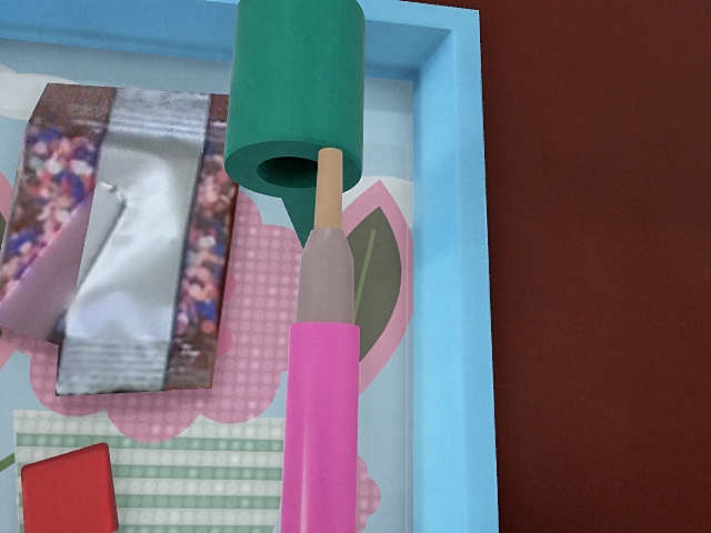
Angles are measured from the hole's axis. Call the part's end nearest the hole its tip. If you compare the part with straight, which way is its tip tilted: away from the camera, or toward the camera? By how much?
Toward the camera, 3 degrees

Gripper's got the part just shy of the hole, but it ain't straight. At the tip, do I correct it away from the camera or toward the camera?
Away

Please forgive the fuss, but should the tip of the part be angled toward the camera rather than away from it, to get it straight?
No

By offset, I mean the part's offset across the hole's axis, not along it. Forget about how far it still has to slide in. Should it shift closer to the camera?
No

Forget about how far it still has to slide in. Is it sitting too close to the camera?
Yes

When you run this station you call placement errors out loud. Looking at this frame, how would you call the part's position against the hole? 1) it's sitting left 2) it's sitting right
2
